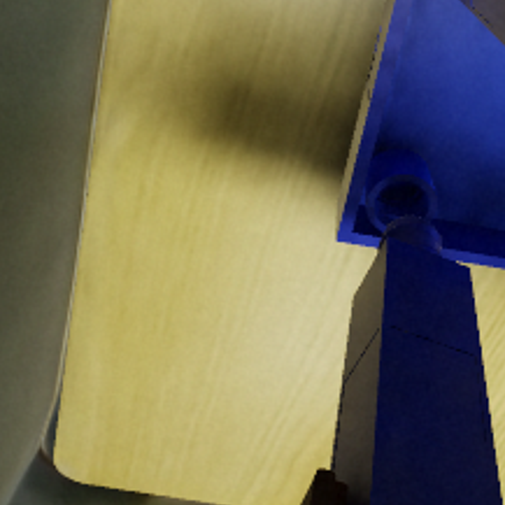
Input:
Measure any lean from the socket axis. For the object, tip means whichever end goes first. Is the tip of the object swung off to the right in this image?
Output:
Yes.
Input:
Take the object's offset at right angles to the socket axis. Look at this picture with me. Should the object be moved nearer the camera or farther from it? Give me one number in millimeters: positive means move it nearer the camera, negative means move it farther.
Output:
-8.0 mm
